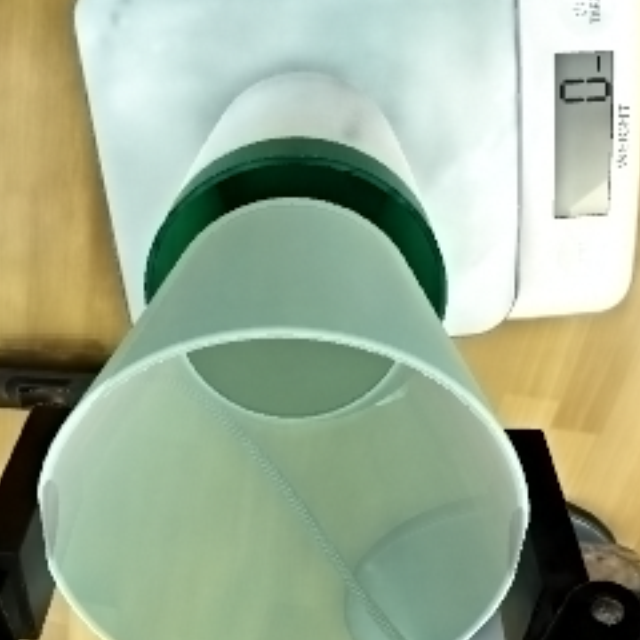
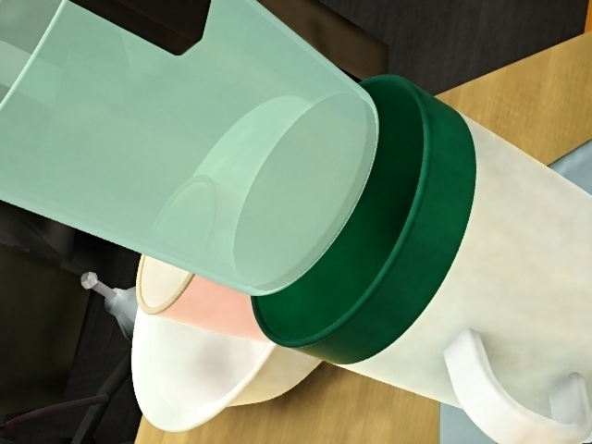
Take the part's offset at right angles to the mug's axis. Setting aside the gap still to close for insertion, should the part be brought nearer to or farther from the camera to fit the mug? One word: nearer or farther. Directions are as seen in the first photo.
farther

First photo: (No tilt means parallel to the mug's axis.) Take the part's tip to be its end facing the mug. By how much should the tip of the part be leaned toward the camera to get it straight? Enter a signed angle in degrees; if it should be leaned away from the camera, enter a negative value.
4°

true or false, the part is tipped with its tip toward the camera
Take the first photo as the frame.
false

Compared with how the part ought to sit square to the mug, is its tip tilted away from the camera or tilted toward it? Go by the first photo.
Away from the camera
